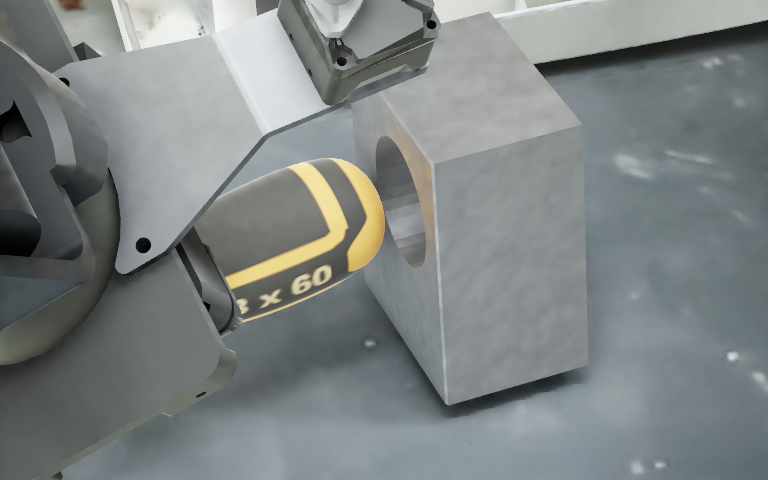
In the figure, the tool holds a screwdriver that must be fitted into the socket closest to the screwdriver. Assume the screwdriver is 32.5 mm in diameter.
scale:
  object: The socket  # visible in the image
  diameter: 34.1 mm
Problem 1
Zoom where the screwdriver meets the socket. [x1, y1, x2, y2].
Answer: [150, 10, 490, 350]
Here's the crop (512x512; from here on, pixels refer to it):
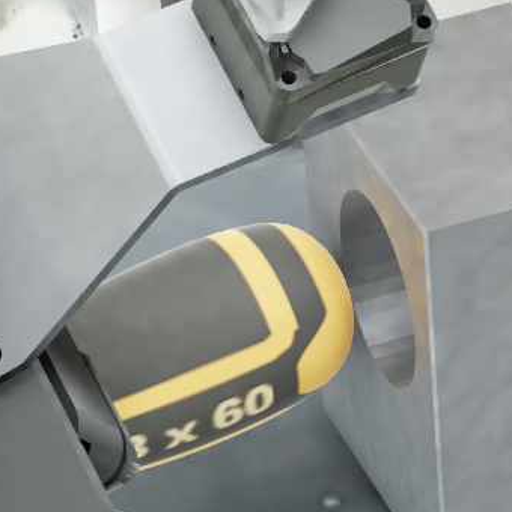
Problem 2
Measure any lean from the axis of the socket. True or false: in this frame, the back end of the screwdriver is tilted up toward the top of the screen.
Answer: False
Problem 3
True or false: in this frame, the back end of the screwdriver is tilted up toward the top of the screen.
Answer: False
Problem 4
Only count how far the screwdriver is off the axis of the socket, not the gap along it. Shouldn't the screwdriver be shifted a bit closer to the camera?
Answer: Yes
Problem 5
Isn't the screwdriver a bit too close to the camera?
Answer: No
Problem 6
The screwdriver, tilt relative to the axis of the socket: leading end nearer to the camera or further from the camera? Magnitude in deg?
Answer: Further, 3°
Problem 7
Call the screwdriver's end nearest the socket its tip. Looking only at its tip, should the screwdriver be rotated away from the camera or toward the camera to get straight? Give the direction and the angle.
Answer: Toward the camera, 3°
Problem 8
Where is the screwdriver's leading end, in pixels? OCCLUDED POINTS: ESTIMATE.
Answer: [339, 283]
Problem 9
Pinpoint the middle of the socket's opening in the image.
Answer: [377, 289]
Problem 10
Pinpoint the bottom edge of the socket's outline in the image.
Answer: [404, 390]
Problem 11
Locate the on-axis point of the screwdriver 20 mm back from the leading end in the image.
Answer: [233, 327]
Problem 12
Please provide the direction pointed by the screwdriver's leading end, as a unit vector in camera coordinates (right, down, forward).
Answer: [0.88, -0.37, 0.30]
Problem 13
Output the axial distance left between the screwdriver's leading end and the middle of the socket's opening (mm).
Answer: 1.8 mm
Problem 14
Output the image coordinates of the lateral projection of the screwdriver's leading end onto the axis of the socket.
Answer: [366, 292]
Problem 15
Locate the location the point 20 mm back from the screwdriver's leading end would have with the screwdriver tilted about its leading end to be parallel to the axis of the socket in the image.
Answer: [226, 313]
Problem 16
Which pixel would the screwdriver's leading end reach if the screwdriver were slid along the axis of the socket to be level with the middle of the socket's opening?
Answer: [349, 280]
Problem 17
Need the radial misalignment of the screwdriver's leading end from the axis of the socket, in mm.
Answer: 15.4 mm
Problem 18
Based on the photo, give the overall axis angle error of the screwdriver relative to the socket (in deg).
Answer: 8°
